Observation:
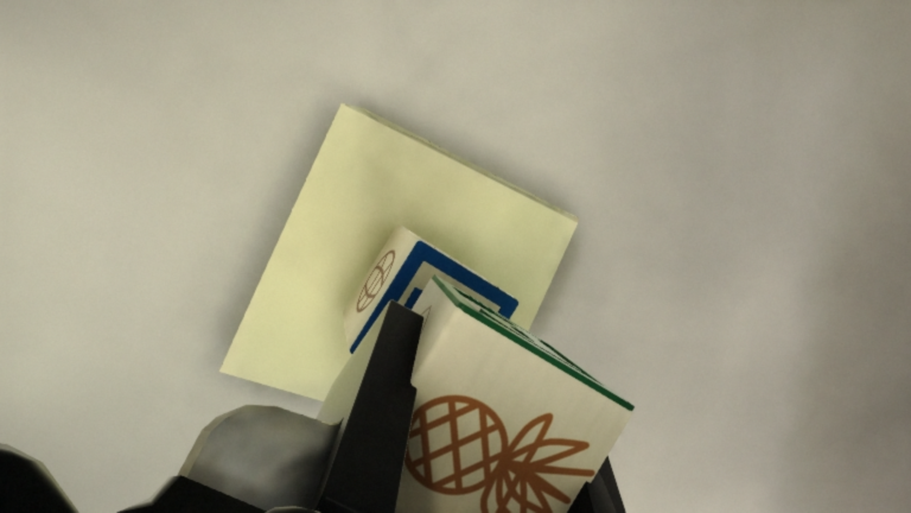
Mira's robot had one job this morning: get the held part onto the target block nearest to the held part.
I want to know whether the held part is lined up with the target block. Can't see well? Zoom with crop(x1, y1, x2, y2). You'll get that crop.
crop(170, 113, 570, 513)
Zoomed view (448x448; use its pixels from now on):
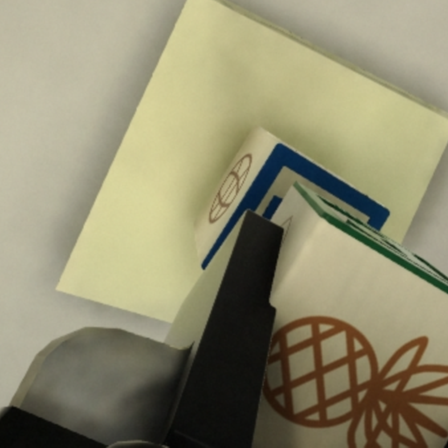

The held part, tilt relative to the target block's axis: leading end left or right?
Right

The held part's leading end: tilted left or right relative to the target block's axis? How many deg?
Right, 6°

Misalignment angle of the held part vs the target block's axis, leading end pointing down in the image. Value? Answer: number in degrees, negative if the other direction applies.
6

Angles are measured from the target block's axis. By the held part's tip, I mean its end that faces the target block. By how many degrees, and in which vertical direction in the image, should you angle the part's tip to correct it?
6° up

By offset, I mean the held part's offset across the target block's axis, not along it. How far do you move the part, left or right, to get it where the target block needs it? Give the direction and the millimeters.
0.9 mm right

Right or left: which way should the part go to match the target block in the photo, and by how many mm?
Right, 0.9 mm

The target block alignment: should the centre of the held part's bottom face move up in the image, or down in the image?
Up

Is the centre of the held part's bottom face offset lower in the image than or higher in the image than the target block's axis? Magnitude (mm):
Lower, 4.0 mm

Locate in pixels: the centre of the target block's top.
(300, 239)

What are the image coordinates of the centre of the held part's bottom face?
(321, 296)

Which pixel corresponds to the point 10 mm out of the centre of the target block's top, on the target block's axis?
(313, 256)

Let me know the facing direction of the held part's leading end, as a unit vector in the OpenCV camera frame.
[-0.16, -0.09, 0.98]

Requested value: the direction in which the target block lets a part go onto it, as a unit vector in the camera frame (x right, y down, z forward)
[-0.28, -0.18, 0.94]

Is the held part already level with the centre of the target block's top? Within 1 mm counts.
No

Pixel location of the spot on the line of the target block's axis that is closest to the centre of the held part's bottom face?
(326, 274)

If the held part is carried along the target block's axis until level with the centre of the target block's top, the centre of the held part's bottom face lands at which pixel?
(296, 257)
